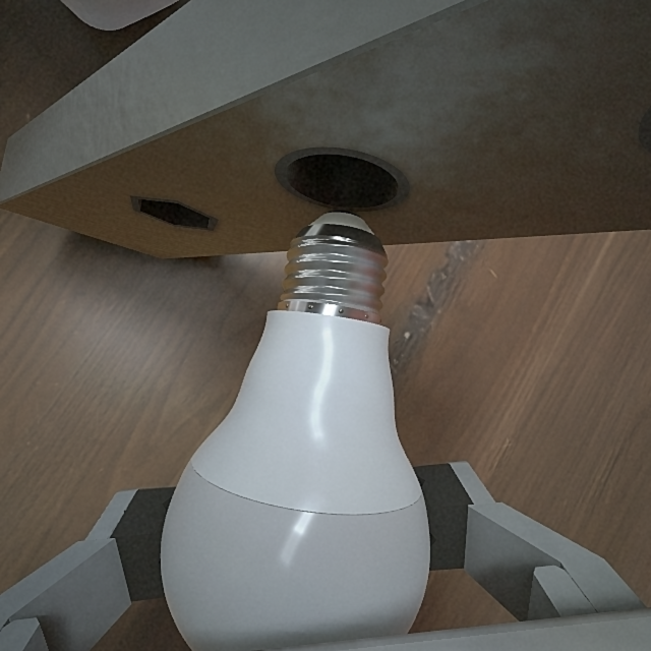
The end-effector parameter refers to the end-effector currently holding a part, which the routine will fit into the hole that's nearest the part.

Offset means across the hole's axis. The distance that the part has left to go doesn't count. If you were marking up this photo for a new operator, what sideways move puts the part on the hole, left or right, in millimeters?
Left, 1.7 mm
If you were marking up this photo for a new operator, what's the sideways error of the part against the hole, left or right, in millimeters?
Right, 1.7 mm
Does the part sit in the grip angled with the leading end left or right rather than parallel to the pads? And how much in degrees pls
Right, 12°
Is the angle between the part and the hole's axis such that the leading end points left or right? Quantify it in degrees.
0°
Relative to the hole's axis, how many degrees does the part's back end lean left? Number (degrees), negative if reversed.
0
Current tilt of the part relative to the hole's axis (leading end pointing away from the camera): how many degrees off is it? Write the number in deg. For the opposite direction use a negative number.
0
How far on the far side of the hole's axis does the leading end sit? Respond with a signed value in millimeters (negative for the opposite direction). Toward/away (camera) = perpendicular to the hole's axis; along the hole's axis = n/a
3.9
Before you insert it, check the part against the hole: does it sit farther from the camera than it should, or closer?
Farther
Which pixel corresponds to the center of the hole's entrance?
(341, 184)
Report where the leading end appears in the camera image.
(344, 213)
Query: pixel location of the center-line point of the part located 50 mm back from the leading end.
(315, 413)
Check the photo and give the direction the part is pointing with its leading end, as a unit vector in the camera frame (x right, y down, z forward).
[0.14, -0.99, 0.08]
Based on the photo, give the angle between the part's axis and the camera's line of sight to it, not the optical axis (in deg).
69°
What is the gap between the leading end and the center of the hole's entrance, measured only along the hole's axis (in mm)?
5.5 mm
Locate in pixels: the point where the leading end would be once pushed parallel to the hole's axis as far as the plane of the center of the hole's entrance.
(347, 192)
